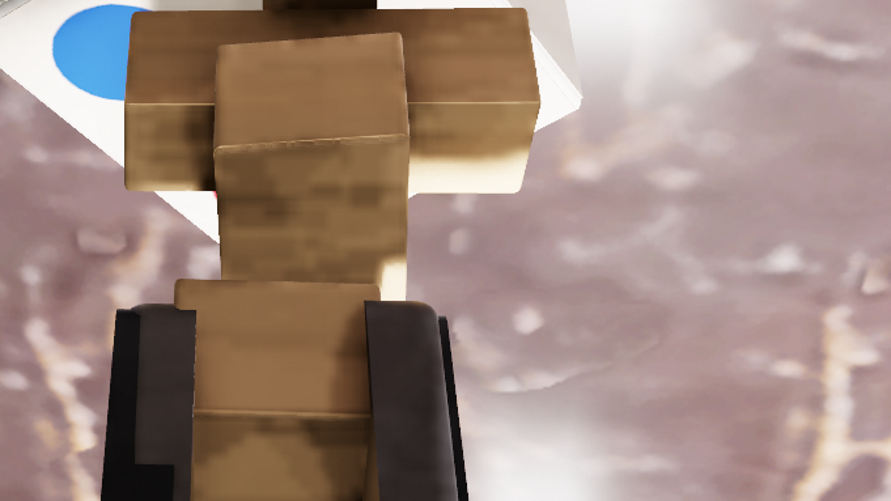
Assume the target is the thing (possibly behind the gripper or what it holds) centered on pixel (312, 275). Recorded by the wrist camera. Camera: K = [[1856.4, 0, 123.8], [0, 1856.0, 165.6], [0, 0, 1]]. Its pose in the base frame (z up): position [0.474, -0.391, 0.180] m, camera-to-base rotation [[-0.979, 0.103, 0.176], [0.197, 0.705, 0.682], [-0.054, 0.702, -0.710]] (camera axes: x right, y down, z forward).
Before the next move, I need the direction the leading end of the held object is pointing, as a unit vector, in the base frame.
[0.01, -0.01, -1.00]

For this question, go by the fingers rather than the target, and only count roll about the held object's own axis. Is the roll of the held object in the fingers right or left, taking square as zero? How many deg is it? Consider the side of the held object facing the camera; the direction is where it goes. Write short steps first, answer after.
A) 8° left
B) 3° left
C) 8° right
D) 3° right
Across its leading end, its midline runs from [182, 350] to [378, 346]
Square in the fingers, that would run from [181, 347] to [378, 350]
So it's rolled about 3° left
Answer: B

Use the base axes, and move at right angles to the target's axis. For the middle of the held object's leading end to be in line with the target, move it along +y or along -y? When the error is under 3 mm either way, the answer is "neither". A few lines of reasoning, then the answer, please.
Move right ≈ 3.1 mm, along [-0.99, 0.12, 0.00]
Move to the far side ≈ 5.4 mm, along [0.12, 0.99, 0.00]
y: 3.1 × 0.12 + 5.4 × 0.99 = 5.7 mm
Answer: +y

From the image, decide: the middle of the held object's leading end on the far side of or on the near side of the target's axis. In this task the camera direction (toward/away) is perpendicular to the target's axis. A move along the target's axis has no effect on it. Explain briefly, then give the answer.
Leading end at [280, 348], target at [312, 275]
Gap along the axis ≈ 13.6 mm
Pushed straight on, it lands at [279, 238]
Its miss has a component of 37.9 px to the near side
Scale that way ≈ 7.07 px/mm
Offset = 37.9 / 7.07 = 5.4 mm
Answer: near side

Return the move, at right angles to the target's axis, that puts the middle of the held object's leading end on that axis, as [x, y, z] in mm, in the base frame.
[-2.5, 5.7, 0.0]

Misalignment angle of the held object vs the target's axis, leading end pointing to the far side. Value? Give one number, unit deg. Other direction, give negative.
0

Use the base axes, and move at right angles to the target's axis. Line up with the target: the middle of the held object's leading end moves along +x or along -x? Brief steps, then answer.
Move right ≈ 3.1 mm, along [-0.99, 0.12, 0.00]
Move to the far side ≈ 5.4 mm, along [0.12, 0.99, 0.00]
x: 3.1 × -0.99 + 5.4 × 0.12 = -2.4 mm
Answer: -x

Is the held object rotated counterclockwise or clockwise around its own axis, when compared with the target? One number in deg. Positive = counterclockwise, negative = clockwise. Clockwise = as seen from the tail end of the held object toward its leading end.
0

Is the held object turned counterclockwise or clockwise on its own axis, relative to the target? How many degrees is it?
0°

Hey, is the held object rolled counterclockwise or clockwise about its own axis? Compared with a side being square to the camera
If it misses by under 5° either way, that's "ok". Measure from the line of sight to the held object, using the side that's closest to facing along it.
ok
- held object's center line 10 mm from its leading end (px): [281, 439]
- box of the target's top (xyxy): [213, 138, 410, 394]
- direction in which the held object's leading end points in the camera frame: [0.04, -0.71, 0.71]
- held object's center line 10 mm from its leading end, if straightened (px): [280, 438]
